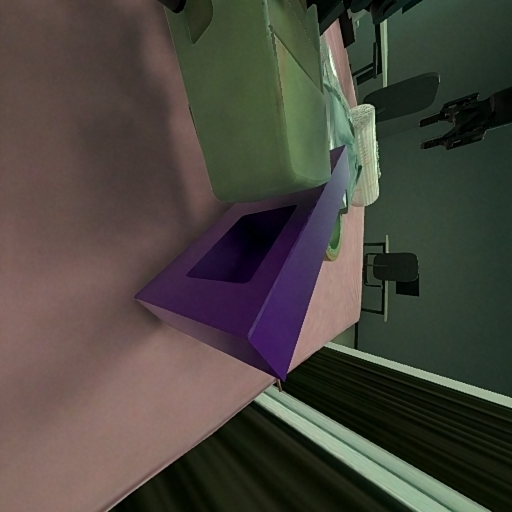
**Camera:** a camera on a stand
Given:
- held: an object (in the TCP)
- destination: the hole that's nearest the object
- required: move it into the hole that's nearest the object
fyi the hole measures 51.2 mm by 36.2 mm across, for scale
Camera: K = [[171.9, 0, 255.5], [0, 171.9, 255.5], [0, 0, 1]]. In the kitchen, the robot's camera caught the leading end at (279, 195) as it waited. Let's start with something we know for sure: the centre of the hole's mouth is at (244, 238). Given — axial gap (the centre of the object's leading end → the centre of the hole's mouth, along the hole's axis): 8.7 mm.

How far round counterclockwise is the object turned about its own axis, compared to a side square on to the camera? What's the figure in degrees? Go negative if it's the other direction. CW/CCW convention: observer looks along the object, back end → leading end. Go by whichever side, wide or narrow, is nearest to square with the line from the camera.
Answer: -28
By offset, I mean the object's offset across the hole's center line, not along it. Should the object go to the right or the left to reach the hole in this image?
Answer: The left
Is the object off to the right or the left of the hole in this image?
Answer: The right
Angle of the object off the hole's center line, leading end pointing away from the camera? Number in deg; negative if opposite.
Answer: -18
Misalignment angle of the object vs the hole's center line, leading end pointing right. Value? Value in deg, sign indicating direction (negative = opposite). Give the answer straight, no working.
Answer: -14
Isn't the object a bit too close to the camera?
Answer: No
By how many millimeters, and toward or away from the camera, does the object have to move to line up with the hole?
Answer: 6.3 mm toward the camera.
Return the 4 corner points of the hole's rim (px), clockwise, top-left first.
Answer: (242, 215), (298, 204), (247, 284), (183, 276)
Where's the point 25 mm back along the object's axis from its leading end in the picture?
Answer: (269, 132)
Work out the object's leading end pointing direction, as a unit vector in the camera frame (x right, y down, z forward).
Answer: [0.20, 0.95, 0.26]
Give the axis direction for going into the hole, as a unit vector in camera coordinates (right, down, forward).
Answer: [0.41, 0.75, 0.52]
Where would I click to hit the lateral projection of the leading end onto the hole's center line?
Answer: (235, 222)
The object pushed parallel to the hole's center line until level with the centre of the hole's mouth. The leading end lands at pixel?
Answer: (285, 212)
